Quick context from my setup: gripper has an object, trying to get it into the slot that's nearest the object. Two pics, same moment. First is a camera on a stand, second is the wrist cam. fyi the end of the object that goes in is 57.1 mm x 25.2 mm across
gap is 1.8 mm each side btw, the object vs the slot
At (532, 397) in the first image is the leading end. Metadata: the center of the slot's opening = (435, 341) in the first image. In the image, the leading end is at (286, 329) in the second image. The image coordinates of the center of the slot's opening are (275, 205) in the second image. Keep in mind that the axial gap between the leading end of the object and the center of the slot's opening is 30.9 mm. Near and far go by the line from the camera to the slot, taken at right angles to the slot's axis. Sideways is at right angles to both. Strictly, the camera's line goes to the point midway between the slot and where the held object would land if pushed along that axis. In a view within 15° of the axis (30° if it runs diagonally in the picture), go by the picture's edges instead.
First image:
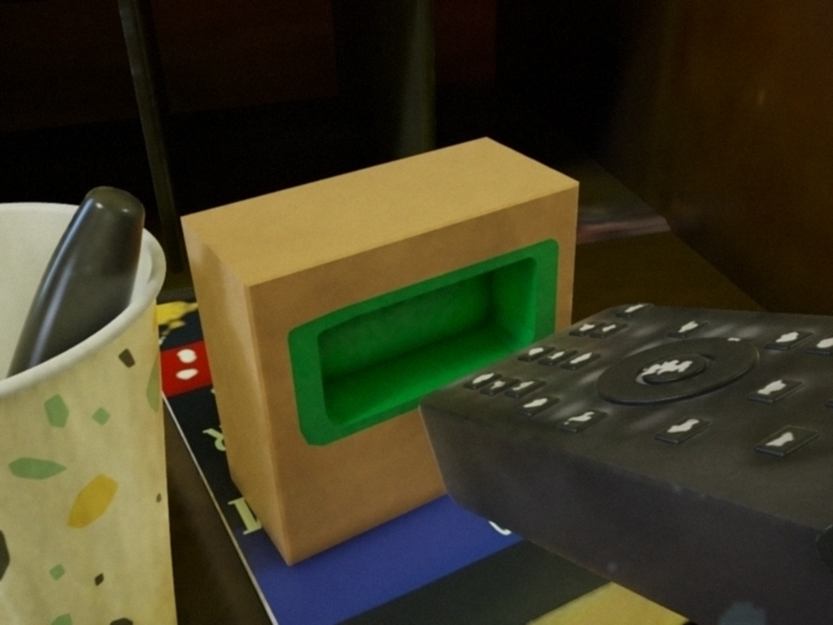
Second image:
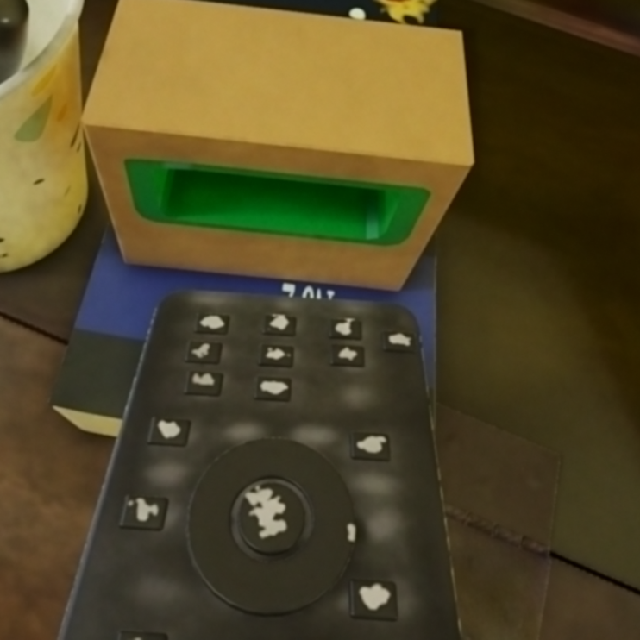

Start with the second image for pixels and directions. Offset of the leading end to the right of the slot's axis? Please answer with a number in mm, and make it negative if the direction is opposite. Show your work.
Leading end at (286, 329), slot at (275, 205)
Gap along the axis ≈ 30.9 mm
Pushed straight in, it lands at (296, 208)
Its miss has a component of 22.0 px to the right
Scale that way ≈ 3.88 px/mm
Offset = 22.0 / 3.88 = 5.7 mm
Final answer: 5.7

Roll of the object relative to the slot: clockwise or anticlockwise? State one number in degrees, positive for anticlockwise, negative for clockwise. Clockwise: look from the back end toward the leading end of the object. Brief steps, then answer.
Across its leading end, its midline runs from (172, 322) to (401, 336)
Matched to the slot, that would run from (172, 316) to (400, 342)
So it's rolled about 4° anticlockwise
Final answer: 4

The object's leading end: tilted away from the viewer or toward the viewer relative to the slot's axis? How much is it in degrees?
away, 24 degrees

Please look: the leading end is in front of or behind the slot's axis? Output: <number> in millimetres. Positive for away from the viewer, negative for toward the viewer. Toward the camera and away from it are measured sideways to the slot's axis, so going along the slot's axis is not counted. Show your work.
The second image: leading end at (286, 329), slot at (275, 205)
The first image: leading end at (532, 397), slot at (435, 341)
Let g be the gap along the axis, d the offset away from the second image's camera, and s the offset to the right in the second image
s ≈ 5.7 mm
In the second image it looks 27.7 mm out along the axis: 0.89 g + 0.45 d - 0.01 s = 27.7
In the first image it looks -4.4 mm across the axis (down is positive): 0.6 d - 0.8 s = -4.4
Solving: g = 31.1 mm, d = 0.3 mm
Final answer: 0.3

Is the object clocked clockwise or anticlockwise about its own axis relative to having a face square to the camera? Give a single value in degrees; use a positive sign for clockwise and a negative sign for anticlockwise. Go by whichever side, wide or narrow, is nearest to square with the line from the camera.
-1
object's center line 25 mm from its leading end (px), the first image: (605, 414)
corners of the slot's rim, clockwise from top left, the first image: (316, 329), (537, 254), (534, 351), (328, 432)
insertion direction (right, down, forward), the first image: [-0.52, -0.42, 0.74]
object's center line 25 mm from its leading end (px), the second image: (279, 430)
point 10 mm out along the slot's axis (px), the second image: (271, 242)
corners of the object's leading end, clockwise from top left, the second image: (170, 285), (407, 300), (395, 370), (174, 356)
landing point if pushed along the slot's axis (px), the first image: (454, 334)

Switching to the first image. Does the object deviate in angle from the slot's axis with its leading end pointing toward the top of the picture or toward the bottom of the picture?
down

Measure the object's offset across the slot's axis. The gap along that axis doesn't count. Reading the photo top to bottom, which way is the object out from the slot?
Toward the top
